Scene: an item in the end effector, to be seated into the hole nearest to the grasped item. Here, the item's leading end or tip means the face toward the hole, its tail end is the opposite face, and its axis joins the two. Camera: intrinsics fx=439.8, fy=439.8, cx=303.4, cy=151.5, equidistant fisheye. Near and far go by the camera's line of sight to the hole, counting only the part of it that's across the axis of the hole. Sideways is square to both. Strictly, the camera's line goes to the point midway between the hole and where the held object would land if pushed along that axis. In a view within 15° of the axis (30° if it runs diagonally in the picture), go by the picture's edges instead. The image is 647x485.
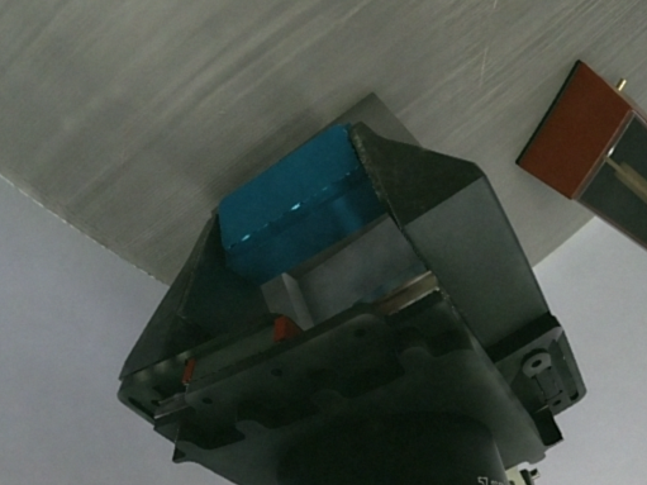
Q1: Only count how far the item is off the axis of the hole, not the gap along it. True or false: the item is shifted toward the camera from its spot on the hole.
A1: False
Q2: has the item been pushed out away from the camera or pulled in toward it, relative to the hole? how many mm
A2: pushed out away from the camera, 13.2 mm
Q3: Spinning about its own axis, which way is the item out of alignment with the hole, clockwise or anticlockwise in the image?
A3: It's out clockwise.
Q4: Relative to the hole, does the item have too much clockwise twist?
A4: Yes.
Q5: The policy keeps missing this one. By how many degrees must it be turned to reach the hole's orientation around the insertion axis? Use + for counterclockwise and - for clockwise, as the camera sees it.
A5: 6°
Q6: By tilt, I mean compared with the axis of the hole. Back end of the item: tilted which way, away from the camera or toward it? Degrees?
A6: Away from the camera, 3°
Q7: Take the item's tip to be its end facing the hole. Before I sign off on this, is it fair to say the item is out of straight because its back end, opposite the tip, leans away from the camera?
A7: Yes
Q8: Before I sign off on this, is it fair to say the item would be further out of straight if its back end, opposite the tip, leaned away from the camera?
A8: Yes
